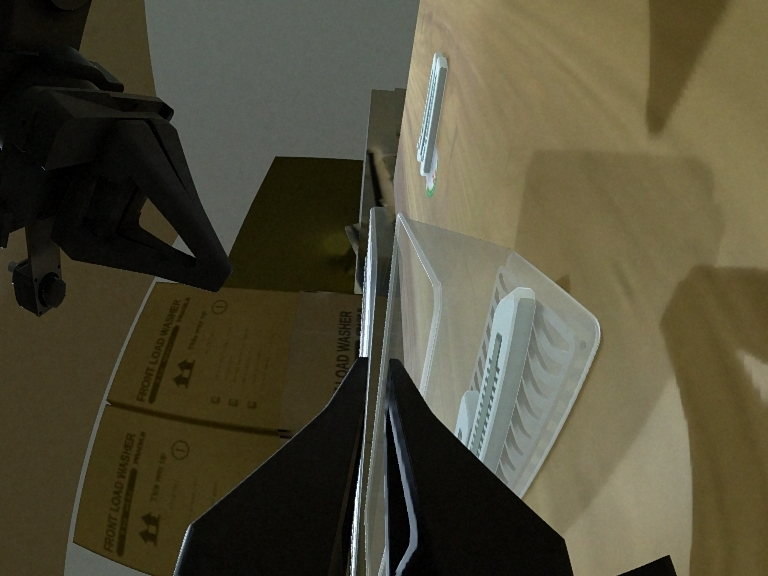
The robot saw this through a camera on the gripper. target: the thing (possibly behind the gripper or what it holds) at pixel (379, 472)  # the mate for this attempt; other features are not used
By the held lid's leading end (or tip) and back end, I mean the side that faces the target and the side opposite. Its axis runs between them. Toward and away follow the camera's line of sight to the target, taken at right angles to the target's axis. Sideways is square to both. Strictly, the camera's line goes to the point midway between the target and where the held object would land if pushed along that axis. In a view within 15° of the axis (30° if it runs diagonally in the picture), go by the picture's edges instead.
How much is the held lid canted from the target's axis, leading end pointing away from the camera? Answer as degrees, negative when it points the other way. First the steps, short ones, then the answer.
If it were straight, the held lid would be seen about 86° from end-on
It's seen about 87° from end-on
Its back end leans 87 - 86 = 1° farther from the camera, so its leading end points closer to the camera
So: -1
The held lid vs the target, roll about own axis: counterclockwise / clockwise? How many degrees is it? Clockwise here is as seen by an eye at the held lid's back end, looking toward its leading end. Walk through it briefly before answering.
Across its leading end, its midline runs from (370, 404) to (372, 541)
Matched to the target, that would run from (370, 402) to (371, 542)
So it's rolled about 1° counterclockwise
So: 1° counterclockwise
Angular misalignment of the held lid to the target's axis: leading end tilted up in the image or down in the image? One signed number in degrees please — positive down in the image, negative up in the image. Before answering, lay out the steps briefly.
Leading end at (370, 461)
10 mm back along its center line: (354, 461)
If it were straight, that would be at (354, 461)
The difference has a component of 0.2 px up in the image
At about 1.57 px/mm, that's 0.2 / 1.57 = 0.1 mm
Its back end leans asin(0.1 / 10) = 1° that way, so its leading end points down in the image
So: 1
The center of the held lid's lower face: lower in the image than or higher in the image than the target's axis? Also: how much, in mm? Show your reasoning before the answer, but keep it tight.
Leading end at (370, 461), target at (379, 472)
Gap along the axis ≈ 4.6 mm
Pushed straight on, it lands at (378, 462)
Its miss has a component of 10.4 px up in the image
Scale that way ≈ 1.59 px/mm
Offset = 10.4 / 1.59 = 6.5 mm
So: 6.5 mm higher
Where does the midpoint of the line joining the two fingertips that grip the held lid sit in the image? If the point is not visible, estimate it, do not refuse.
(377, 372)
